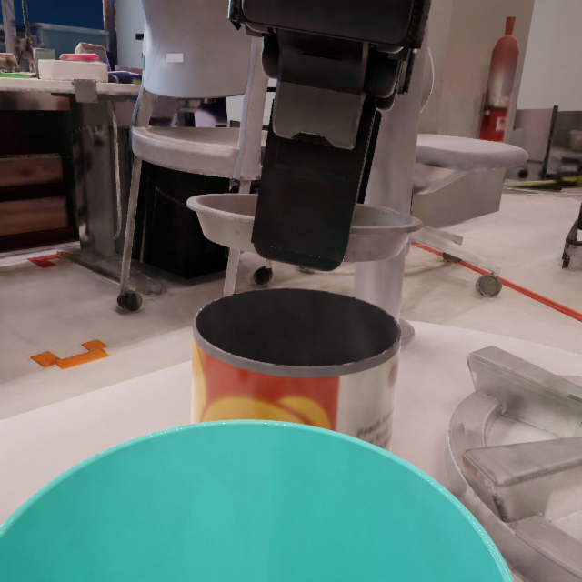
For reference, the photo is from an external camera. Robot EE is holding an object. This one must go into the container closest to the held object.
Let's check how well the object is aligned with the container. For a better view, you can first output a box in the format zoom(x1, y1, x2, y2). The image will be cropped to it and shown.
zoom(100, 180, 430, 510)
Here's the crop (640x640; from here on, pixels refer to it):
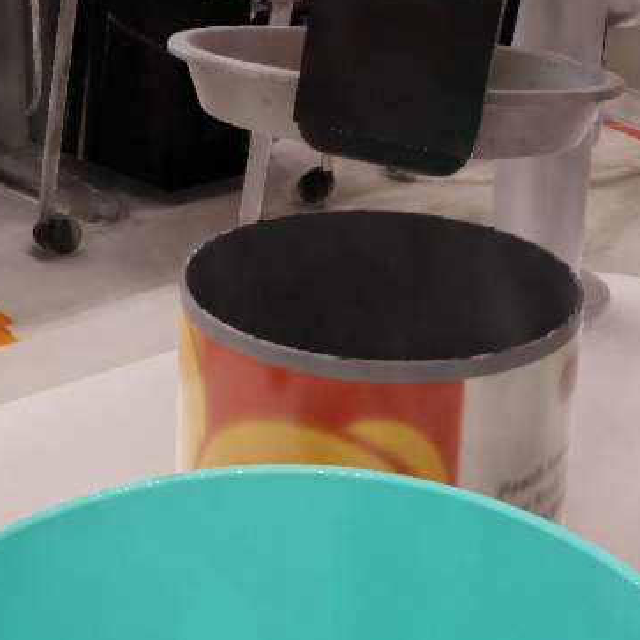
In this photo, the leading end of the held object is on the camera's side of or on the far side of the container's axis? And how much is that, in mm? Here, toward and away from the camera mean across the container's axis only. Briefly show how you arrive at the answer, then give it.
Lower end at x=390, y=117, container at x=382, y=273
Gap along the axis ≈ 25.2 mm
Pushed straight in, it lands at x=382, y=275
Its miss has a component of 1.4 px towards the camera
Scale that way ≈ 2.41 px/mm
Offset = 1.4 / 2.41 = 0.6 mm
Final answer: camera's side, 0.6 mm
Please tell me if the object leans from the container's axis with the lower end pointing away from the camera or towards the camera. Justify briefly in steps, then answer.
If it were straight, the object would be seen about 76° from end-on
It's seen about 81° from end-on
Its rear end leans 81 - 76 = 5° away from the camera, so its lower end points towards the camera
Final answer: towards
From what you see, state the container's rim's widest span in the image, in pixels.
390 px
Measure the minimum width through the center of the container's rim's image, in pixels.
149 px
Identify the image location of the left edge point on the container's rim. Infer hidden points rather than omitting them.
x=188, y=263
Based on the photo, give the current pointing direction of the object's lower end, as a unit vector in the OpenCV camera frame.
[-0.09, 0.96, 0.25]
